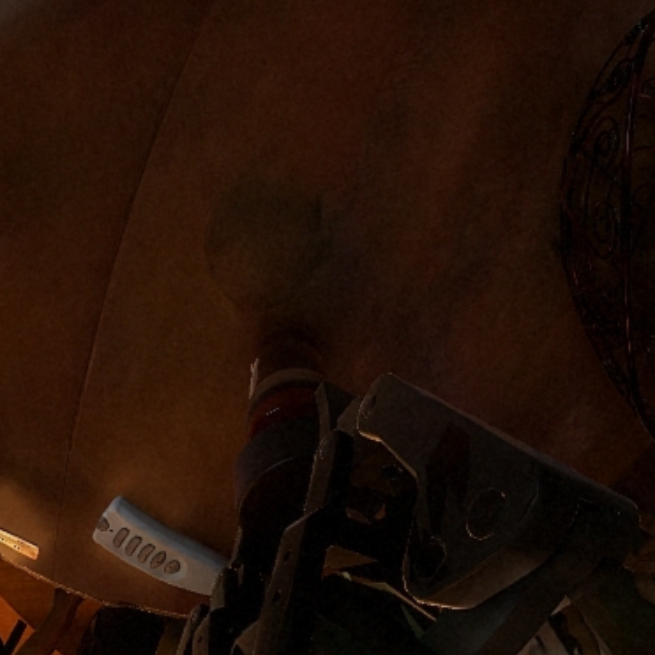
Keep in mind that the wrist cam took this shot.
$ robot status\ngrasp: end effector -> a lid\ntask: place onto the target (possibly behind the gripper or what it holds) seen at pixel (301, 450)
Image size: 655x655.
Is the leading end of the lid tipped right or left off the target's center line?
left
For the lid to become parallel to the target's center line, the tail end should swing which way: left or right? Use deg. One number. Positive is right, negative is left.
-6
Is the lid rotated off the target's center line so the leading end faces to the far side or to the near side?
near side
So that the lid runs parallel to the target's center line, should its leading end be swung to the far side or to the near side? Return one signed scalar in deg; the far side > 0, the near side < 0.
10
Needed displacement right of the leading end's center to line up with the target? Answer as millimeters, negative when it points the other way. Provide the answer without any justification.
0
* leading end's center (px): [304, 469]
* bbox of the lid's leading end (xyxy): [232, 413, 371, 513]
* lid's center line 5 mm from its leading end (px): [307, 478]
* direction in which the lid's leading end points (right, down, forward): [-0.14, -0.32, 0.94]
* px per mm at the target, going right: 2.6
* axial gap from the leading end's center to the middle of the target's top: 13 mm
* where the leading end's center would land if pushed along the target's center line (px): [301, 449]
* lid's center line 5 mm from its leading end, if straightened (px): [305, 477]
